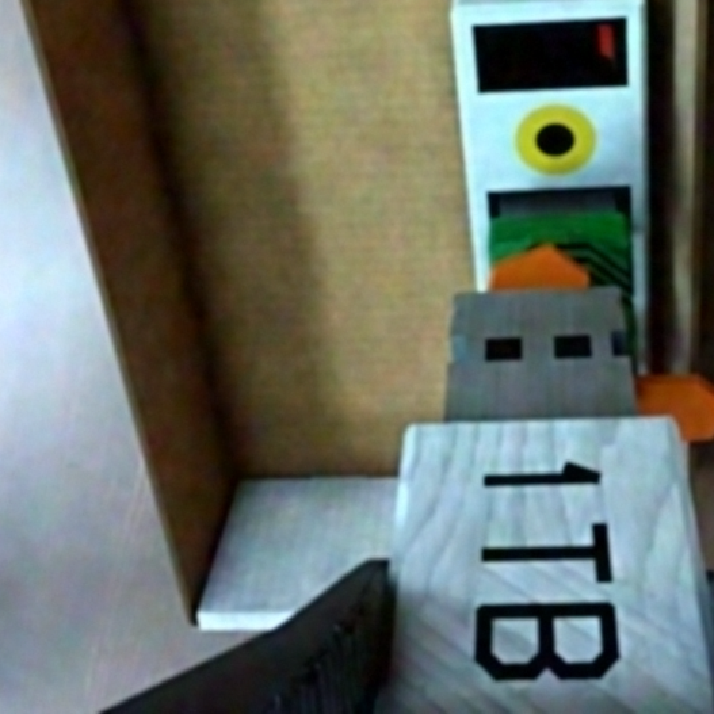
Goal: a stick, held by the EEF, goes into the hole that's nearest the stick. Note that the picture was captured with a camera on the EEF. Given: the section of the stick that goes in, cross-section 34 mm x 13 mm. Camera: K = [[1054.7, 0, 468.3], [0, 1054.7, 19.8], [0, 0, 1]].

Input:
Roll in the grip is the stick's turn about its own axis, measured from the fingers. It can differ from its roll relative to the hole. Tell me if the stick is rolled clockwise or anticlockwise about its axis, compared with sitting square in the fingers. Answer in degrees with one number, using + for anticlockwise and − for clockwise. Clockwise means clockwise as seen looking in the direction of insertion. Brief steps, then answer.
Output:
Across its leading end, its midline runs from (457, 313) to (619, 306)
Square in the fingers, that would run from (456, 311) to (619, 307)
So it's rolled about 1° anticlockwise
So: 1
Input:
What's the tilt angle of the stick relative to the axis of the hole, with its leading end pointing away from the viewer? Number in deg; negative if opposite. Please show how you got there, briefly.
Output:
If it were straight, the stick would be seen about 40° from end-on
It's seen about 41° from end-on
Its tail end leans 41 - 40 = 1° away from the viewer, so its leading end points toward the viewer
So: -1
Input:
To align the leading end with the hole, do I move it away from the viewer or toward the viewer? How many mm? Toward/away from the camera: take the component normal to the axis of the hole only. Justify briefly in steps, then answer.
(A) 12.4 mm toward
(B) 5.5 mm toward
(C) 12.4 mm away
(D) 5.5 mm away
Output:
Leading end at (537, 309), hole at (550, 56)
Gap along the axis ≈ 92.0 mm
Pushed straight in, it lands at (534, 95)
Its miss has a component of 38.8 px away from the viewer
Scale that way ≈ 3.13 px/mm
Offset = 38.8 / 3.13 = 12.4 mm
So: A
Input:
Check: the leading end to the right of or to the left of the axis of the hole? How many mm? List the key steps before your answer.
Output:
Leading end at (537, 309), hole at (550, 56)
Gap along the axis ≈ 92.0 mm
Pushed straight in, it lands at (534, 95)
Its miss has a component of 17.9 px to the left
Scale that way ≈ 3.54 px/mm
Offset = 17.9 / 3.54 = 5.1 mm
So: left, 5.1 mm
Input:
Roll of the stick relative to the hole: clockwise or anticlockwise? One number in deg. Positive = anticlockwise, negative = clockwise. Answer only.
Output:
0
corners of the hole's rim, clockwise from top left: (478, 30), (620, 23), (621, 81), (483, 87)
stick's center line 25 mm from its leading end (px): (540, 401)
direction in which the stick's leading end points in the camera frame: [0.04, -0.43, 0.90]
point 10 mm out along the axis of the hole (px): (551, 72)
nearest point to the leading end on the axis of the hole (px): (561, 260)
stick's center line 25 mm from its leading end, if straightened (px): (539, 399)
